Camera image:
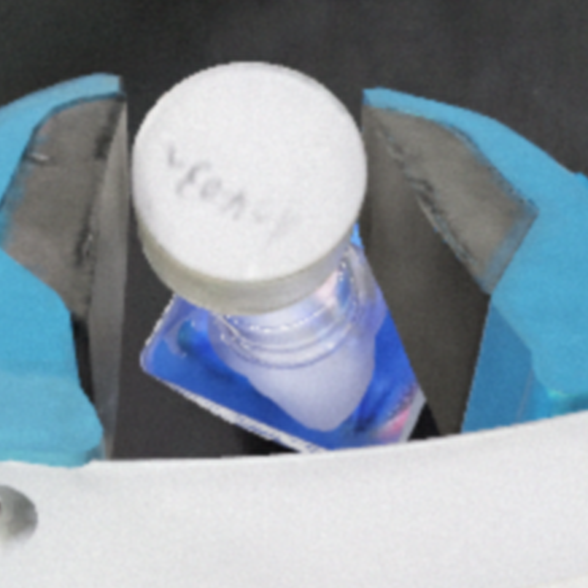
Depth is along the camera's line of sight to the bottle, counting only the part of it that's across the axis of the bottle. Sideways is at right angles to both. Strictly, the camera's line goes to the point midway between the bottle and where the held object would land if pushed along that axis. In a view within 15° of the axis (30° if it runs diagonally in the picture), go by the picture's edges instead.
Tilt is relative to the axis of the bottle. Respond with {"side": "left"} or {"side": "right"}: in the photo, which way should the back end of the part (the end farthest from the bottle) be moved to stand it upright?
{"side": "left"}
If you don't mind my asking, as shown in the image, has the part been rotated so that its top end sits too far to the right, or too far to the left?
Its top end sits 9° too far to the right.
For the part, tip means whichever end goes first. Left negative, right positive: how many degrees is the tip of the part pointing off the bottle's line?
-9°
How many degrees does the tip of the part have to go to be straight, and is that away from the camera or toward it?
8°, toward the camera
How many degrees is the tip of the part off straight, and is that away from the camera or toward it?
8°, away from the camera
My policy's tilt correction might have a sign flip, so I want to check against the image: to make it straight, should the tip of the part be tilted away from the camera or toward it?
The tip should be tilted toward the camera.
